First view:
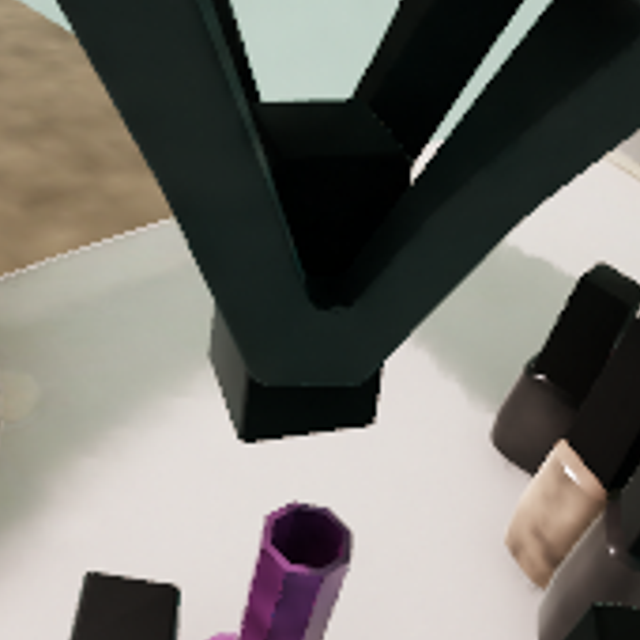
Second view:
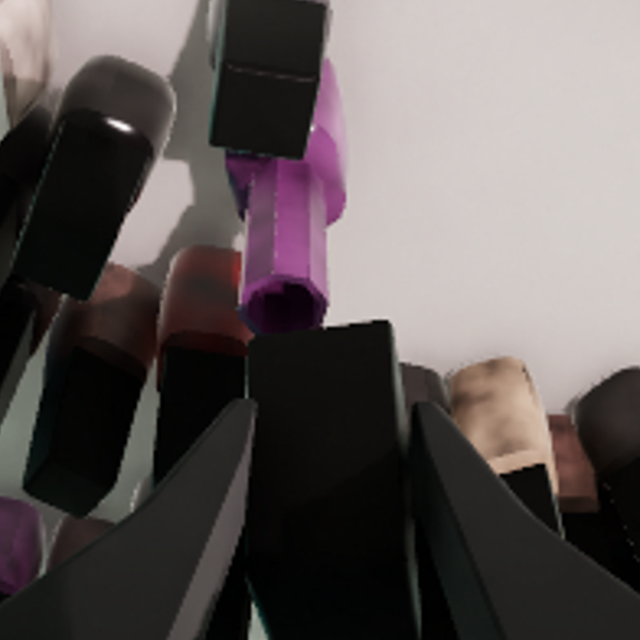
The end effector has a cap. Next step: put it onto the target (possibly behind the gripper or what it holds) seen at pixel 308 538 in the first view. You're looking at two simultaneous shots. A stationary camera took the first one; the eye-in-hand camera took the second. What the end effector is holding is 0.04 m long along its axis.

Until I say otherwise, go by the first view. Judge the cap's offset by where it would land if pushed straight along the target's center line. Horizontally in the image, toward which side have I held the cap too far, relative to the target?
The left.

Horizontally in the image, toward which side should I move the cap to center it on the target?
The right.

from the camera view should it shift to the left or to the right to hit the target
to the right

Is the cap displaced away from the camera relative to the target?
Yes

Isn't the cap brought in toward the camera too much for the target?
No

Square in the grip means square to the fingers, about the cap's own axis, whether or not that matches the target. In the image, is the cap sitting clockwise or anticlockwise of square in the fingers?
anticlockwise

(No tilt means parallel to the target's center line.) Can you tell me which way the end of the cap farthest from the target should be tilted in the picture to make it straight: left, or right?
Right

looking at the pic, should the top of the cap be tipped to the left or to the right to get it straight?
right

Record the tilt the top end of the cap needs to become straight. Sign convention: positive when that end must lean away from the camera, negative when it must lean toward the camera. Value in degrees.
2°

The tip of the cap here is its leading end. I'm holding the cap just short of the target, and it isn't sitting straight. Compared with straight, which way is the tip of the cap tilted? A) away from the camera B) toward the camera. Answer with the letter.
A

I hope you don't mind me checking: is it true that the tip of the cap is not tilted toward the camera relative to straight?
Yes
